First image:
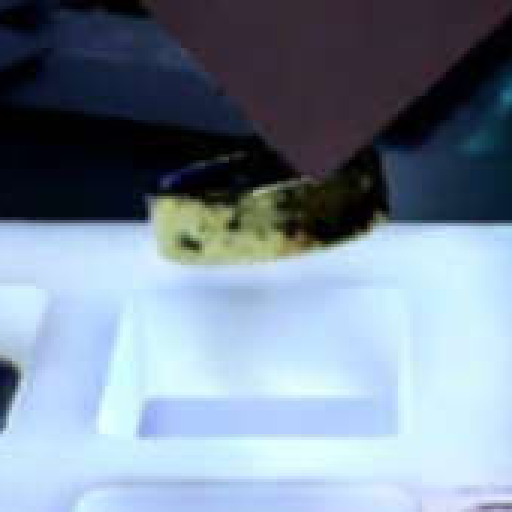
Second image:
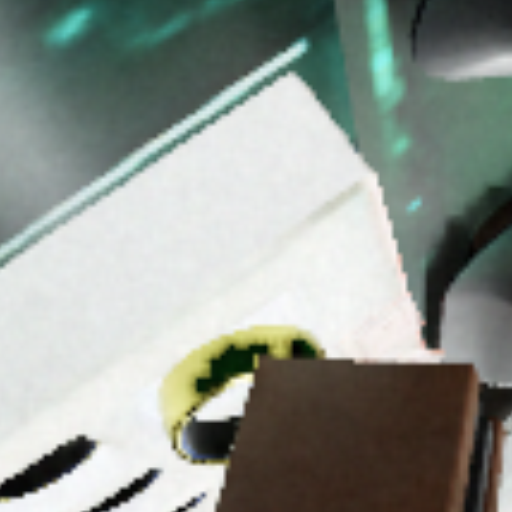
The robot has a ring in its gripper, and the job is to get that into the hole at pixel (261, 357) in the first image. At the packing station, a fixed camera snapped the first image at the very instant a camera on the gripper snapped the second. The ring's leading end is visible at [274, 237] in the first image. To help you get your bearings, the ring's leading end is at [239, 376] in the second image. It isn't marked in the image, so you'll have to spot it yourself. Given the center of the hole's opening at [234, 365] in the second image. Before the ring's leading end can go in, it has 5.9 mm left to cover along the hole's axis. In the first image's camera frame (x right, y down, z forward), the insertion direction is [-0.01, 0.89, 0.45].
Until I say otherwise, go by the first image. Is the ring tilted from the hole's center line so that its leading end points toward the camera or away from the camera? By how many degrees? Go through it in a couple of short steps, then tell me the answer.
If it were straight, the ring would be seen about 63° from end-on
It's seen about 79° from end-on
Its tail end leans 79 - 63 = 16° away from the camera, so its leading end points toward the camera
Final answer: toward, 16°
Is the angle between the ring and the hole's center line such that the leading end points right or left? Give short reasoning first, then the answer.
Leading end at [274, 237]
10 mm back along its center line: [258, 138]
If it were straight, that would be at [272, 145]
The difference has a component of 13.6 px left
At about 10.29 px/mm, that's 13.6 / 10.29 = 1.3 mm
Its tail end leans asin(1.3 / 10) = 7° that way, so its leading end points right
Final answer: right
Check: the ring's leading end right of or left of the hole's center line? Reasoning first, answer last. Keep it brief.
Leading end at [274, 237], hole at [261, 357]
Gap along the axis ≈ 5.9 mm
Pushed straight in, it lands at [275, 289]
Its miss has a component of 15.7 px right
Scale that way ≈ 10.3 px/mm
Offset = 15.7 / 10.3 = 1.5 mm
Final answer: right
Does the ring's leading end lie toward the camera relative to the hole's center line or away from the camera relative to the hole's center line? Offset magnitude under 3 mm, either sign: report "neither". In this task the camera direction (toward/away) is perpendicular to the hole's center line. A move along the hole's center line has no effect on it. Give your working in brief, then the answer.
The first image: leading end at [274, 237], hole at [261, 357]
The second image: leading end at [239, 376], hole at [234, 365]
Let g be the gap along the axis, d the offset away from the first image's camera, and s the offset to the right in the first image
s ≈ 1.5 mm
In the first image it looks 11.9 mm out along the axis: 0.86 g + 0.5 d = 11.9
In the second image it looks 1.5 mm out along the axis: 0.95 g - 0.29 d - 0.04 s = 1.5
Solving: g = 5.8 mm, d = 13.8 mm
Final answer: away
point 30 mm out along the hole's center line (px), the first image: [253, 59]
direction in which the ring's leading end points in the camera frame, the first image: [0.14, 0.97, 0.21]
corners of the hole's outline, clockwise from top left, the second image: [128, 400], [295, 286], [325, 334], [182, 431]
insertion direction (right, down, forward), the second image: [-0.56, -0.70, 0.44]
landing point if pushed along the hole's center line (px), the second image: [215, 340]
